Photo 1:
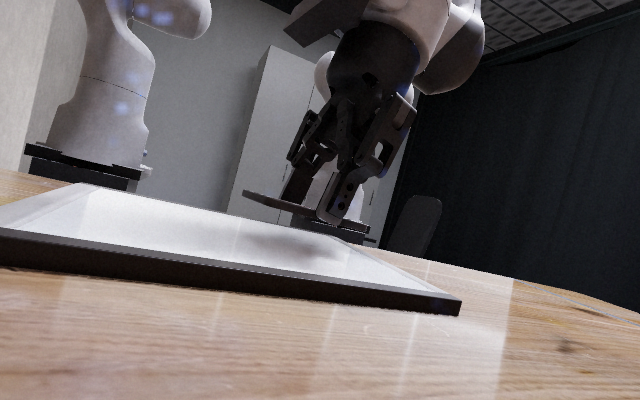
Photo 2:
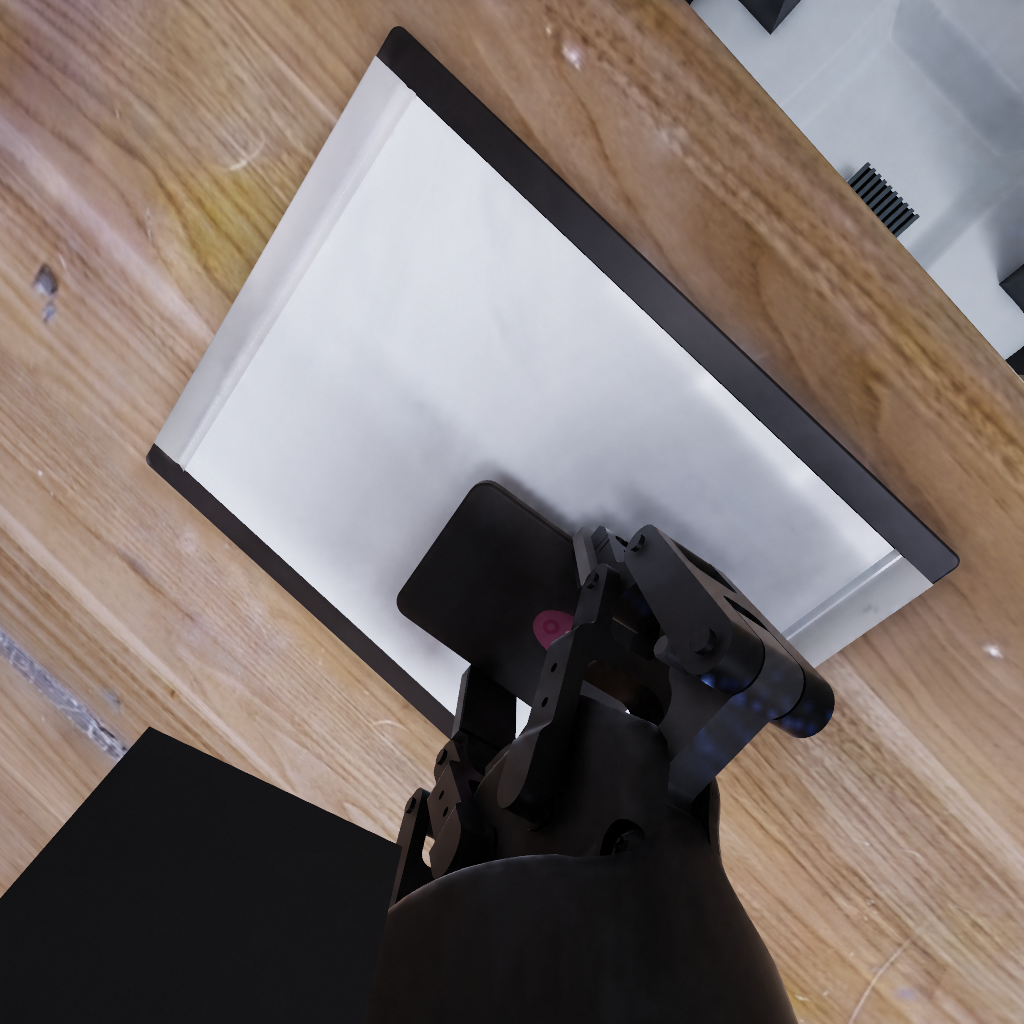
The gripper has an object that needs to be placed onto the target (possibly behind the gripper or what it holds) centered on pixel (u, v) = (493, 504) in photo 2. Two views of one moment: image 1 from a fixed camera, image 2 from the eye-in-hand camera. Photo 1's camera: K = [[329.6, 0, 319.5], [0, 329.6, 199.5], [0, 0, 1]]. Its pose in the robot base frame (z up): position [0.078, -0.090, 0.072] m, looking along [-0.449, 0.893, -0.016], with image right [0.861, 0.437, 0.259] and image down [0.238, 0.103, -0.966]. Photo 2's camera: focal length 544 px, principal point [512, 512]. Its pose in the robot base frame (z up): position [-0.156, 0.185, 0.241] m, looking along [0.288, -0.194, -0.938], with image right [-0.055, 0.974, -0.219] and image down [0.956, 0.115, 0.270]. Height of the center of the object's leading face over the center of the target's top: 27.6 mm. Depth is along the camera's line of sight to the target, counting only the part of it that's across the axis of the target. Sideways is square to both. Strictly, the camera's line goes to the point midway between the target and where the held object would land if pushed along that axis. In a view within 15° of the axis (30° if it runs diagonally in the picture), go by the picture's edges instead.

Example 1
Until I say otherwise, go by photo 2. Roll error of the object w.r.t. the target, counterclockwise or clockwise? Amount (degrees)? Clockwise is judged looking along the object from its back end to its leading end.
Counterclockwise, 7 deg

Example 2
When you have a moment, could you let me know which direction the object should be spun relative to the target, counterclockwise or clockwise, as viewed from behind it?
Clockwise

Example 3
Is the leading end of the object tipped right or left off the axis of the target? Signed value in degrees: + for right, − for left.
-2

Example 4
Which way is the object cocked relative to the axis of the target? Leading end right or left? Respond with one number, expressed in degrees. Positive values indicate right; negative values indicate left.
-2

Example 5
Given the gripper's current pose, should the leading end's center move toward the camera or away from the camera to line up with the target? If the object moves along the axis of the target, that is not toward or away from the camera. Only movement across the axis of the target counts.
Toward

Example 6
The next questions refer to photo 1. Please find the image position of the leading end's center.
[303, 214]

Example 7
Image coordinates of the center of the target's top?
[246, 233]

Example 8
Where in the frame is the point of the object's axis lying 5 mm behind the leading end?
[305, 208]

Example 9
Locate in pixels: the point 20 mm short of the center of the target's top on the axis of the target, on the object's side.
[252, 210]

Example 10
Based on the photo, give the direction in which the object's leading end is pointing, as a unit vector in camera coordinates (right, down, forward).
[-0.28, 0.96, -0.02]

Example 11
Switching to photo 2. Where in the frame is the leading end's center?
[539, 613]

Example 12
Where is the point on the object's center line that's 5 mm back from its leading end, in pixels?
[538, 619]

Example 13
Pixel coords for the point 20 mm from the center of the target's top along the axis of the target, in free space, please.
[481, 517]

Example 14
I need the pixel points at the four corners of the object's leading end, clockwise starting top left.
[484, 471], [698, 628], [589, 739], [395, 599]

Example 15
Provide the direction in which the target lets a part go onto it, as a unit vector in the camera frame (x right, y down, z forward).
[0.22, -0.27, 0.94]

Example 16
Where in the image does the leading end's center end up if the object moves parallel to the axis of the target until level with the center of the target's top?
[550, 584]

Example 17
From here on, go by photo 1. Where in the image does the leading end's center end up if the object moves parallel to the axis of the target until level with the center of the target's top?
[295, 244]
